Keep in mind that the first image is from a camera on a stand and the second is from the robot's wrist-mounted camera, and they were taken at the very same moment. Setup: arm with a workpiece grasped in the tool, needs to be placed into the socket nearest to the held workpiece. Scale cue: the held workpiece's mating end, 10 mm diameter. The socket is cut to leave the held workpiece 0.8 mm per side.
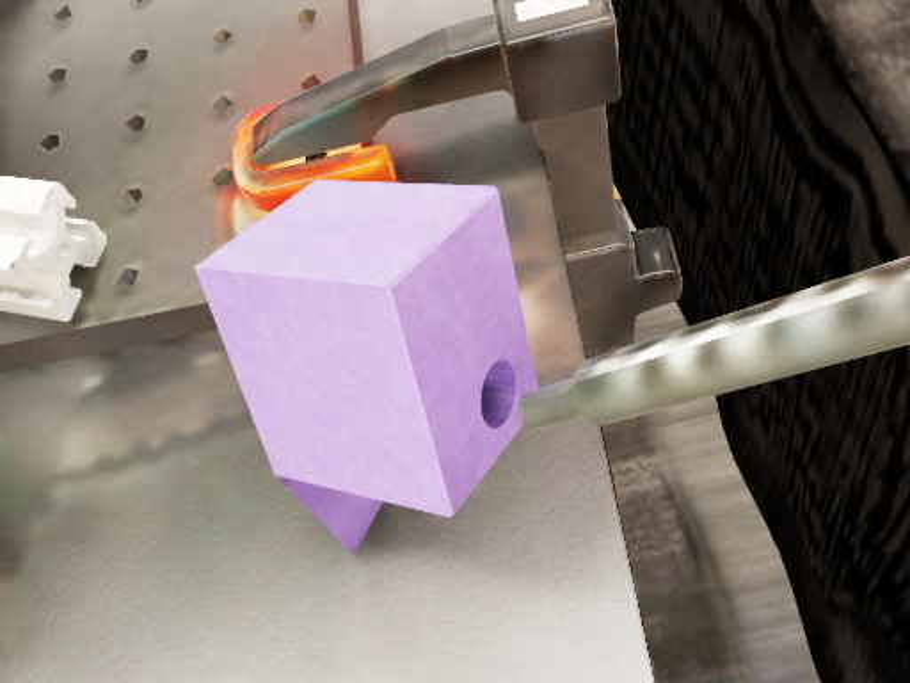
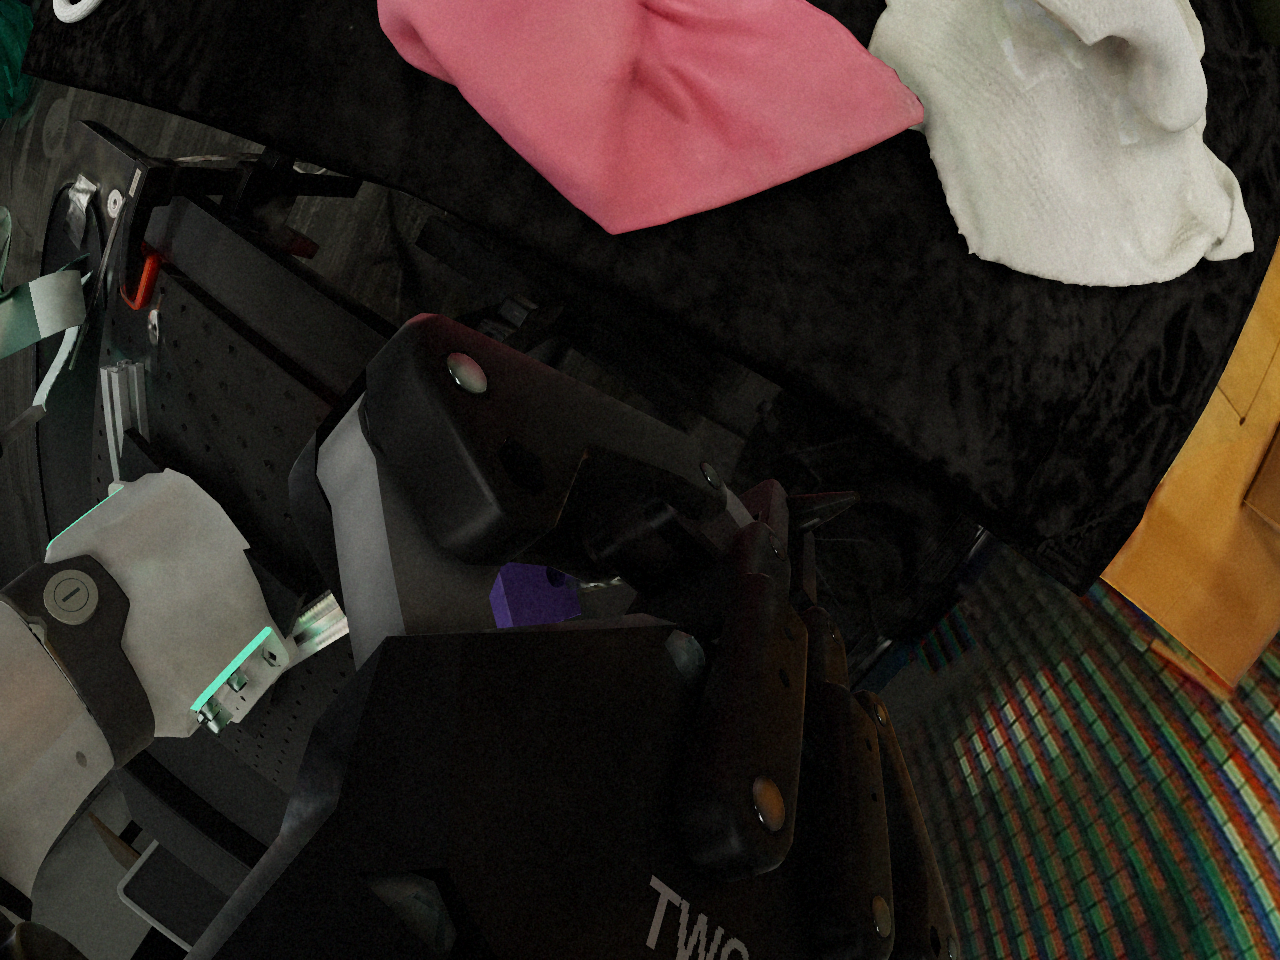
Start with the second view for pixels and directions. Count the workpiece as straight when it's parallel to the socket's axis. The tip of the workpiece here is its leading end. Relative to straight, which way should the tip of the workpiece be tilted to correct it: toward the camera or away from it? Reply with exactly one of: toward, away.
toward

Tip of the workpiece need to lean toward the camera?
Yes

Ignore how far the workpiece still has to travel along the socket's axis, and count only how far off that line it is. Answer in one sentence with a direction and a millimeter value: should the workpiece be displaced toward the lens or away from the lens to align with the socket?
It should be displaced 1.7 mm away from the lens.

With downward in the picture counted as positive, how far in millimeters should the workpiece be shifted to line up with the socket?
-5.1 mm

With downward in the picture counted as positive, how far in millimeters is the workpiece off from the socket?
+5.1 mm
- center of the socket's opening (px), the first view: (498, 394)
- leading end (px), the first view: (531, 411)
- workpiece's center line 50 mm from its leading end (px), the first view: (832, 323)
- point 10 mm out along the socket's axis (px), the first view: (552, 402)
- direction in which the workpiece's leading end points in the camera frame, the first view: [-0.70, 0.26, 0.66]
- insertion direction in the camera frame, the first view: [-0.84, -0.11, 0.53]
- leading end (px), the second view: (572, 583)
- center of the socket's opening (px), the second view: (555, 574)
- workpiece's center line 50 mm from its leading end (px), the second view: (633, 565)
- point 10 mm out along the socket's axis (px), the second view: (573, 570)
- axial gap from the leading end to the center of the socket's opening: 9.1 mm
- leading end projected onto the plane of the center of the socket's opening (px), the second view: (556, 586)
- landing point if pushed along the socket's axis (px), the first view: (482, 402)

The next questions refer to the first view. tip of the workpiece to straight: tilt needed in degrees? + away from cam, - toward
-14.5°

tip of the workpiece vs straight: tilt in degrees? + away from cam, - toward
+14.5°
